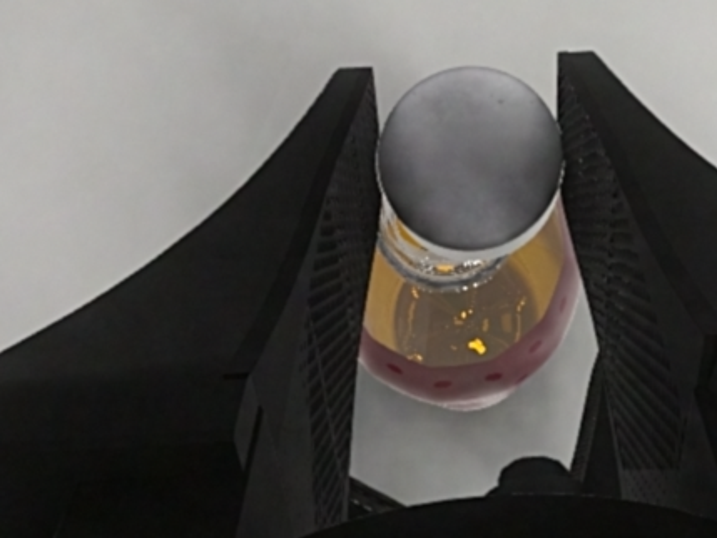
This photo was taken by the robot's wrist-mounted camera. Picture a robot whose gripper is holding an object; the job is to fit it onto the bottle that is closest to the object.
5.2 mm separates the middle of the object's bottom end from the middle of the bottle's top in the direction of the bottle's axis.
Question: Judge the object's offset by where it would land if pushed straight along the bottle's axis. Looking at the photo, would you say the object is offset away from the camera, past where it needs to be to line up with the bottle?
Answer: Yes

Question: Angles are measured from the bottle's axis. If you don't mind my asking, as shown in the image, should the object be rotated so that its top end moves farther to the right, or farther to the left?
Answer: Its top end should move 2° farther to the right.

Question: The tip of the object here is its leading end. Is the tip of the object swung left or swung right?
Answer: It's swung right.

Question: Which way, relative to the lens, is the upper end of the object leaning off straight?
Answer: Toward the lens

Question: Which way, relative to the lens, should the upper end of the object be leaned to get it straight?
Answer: Away from the lens

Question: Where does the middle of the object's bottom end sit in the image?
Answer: (473, 170)

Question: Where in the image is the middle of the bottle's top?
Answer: (443, 186)

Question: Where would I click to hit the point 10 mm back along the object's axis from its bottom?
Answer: (470, 155)

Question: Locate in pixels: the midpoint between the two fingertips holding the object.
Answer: (468, 104)

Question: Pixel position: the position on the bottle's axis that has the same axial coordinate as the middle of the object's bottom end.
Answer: (442, 177)

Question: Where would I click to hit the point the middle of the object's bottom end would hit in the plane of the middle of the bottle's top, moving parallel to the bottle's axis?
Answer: (473, 179)

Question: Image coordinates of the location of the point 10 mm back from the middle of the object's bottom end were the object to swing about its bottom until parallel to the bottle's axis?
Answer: (472, 152)
